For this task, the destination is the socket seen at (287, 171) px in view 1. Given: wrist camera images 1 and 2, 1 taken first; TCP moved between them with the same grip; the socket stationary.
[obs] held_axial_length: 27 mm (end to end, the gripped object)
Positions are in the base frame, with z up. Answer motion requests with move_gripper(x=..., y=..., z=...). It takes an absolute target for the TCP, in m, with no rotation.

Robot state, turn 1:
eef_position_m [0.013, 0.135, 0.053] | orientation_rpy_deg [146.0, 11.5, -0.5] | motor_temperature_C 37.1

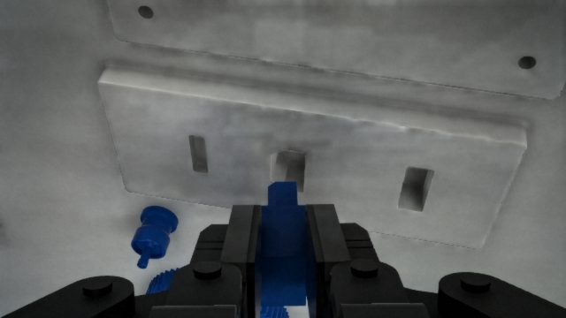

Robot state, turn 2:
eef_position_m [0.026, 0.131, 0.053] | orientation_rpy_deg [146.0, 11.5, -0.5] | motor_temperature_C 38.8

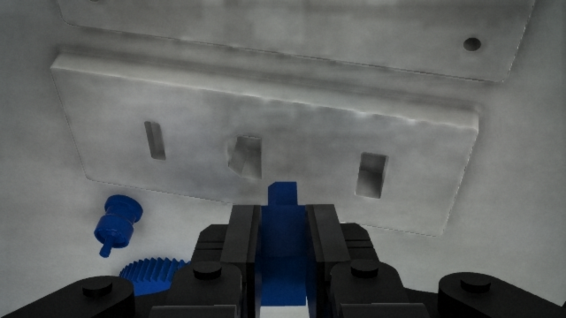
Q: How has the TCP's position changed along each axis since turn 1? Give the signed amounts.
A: [0.013, -0.004, 0.000]
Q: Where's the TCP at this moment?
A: [0.026, 0.131, 0.053]
